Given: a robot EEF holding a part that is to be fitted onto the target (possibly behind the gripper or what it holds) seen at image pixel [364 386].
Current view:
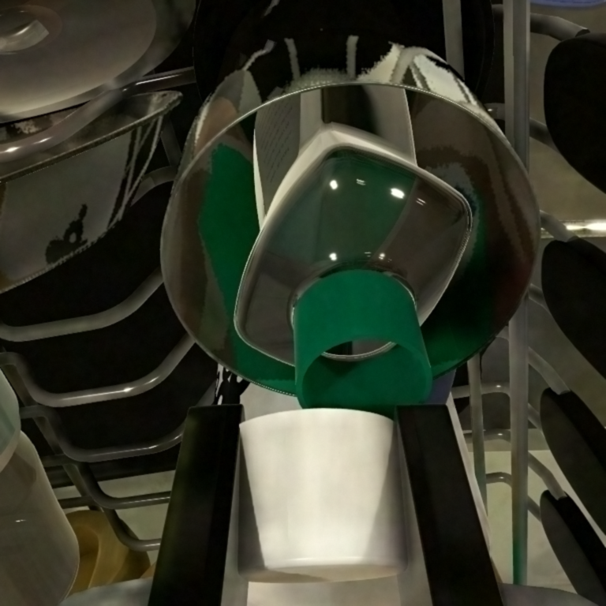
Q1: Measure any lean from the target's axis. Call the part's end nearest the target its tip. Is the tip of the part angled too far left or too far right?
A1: Too far right
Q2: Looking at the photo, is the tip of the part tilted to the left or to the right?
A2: To the right.
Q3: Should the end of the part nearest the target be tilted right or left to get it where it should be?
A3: left
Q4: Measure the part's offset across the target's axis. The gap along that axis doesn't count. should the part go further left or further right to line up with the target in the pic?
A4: further right
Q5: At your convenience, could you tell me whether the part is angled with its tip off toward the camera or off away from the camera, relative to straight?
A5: Toward
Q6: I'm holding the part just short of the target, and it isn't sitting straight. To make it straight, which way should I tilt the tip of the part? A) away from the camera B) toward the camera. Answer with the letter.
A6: A
